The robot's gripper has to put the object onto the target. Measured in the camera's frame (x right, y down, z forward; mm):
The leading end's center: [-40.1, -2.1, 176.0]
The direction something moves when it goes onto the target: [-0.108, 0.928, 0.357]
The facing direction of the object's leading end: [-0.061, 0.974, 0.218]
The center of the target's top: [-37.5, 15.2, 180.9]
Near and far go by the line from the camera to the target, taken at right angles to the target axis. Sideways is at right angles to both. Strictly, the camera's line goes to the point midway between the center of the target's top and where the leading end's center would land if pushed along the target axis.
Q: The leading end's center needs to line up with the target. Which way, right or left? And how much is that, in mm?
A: 4.2 mm right

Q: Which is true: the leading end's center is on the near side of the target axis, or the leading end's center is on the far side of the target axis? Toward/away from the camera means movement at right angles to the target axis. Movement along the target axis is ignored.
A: Far side

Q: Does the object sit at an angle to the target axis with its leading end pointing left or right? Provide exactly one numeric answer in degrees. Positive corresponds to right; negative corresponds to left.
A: 1

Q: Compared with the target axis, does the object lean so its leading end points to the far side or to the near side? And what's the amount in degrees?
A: 9° to the near side
